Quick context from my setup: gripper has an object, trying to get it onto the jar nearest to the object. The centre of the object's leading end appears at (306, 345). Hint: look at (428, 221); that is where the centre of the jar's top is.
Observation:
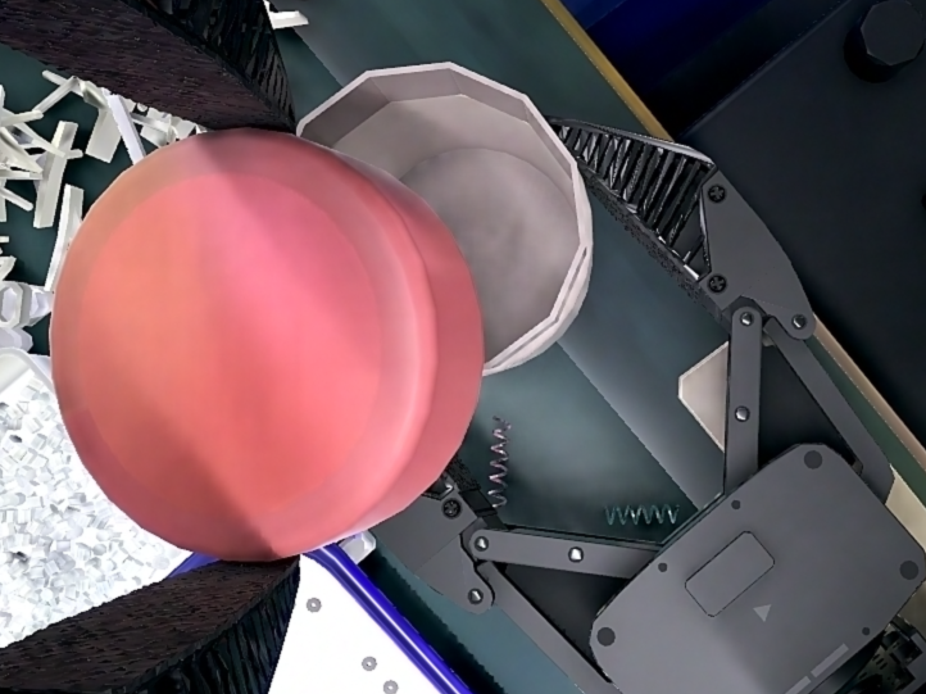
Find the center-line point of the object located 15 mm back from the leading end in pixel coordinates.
(263, 346)
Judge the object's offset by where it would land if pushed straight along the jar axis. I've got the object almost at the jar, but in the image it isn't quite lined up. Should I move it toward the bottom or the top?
top
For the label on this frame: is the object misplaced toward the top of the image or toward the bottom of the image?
Bottom
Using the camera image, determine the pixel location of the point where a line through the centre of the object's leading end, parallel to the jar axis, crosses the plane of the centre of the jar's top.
(332, 345)
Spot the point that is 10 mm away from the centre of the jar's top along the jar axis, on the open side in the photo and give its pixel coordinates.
(420, 215)
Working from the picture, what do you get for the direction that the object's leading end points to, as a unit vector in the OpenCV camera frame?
[0.22, -0.03, 0.97]
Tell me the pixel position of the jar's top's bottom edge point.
(429, 379)
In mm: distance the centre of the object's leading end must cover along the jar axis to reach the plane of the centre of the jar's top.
Unclear when looking along the axis: about 2 to 26 mm. A look from the side would help.
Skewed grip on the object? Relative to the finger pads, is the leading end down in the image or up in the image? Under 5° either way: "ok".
ok
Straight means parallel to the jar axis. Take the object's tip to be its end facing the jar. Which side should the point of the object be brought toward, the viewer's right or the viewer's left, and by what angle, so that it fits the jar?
The viewer's left, 16°
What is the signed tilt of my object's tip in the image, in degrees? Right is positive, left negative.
16°
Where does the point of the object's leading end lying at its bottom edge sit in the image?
(308, 536)
